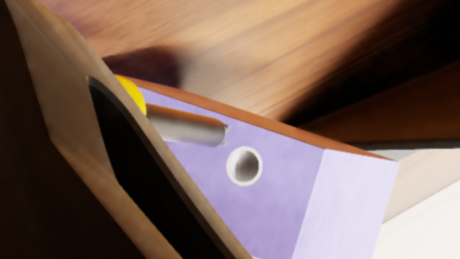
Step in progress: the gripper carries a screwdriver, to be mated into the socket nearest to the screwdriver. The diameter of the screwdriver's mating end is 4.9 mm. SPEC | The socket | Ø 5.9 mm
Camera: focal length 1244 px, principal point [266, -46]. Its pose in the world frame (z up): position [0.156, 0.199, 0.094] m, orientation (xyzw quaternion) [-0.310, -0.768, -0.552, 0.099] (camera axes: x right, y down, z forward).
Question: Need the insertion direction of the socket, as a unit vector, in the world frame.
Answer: [0.00, 1.00, 0.00]

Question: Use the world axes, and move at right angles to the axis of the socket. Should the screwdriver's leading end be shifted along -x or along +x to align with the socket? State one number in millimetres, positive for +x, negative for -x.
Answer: 6.2

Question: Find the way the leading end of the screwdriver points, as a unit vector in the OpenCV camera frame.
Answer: [0.29, 0.20, 0.94]

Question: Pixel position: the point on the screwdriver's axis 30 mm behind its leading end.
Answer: [158, 122]

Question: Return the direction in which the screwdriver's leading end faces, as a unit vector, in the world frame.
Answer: [0.07, 1.00, -0.05]

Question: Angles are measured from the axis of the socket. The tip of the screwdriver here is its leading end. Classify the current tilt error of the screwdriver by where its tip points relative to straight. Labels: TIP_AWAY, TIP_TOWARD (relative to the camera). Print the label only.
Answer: TIP_AWAY

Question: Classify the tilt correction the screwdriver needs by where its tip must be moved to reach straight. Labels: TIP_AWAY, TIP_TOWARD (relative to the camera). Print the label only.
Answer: TIP_TOWARD

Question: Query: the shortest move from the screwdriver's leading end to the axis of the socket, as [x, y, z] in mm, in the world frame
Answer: [6.2, 0.0, 1.1]

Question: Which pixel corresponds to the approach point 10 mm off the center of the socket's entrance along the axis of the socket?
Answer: [222, 163]

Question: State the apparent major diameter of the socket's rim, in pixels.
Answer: 32 px

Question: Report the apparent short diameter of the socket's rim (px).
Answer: 29 px

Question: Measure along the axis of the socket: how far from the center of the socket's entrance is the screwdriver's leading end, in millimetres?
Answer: 20.7 mm

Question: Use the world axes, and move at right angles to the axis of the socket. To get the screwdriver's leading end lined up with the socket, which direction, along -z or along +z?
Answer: +z

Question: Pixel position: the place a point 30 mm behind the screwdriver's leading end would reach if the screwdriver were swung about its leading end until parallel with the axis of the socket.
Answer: [142, 121]

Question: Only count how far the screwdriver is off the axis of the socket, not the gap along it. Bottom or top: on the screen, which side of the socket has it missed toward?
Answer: top

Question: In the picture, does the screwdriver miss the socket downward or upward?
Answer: It misses upward in the picture.

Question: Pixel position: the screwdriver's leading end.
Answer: [223, 134]

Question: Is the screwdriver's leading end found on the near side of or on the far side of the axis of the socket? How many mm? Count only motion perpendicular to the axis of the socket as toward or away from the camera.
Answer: near side, 4.0 mm

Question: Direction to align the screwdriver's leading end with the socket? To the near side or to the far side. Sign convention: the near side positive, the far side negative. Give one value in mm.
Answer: -4.0

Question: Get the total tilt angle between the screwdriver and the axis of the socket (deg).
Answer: 5 degrees
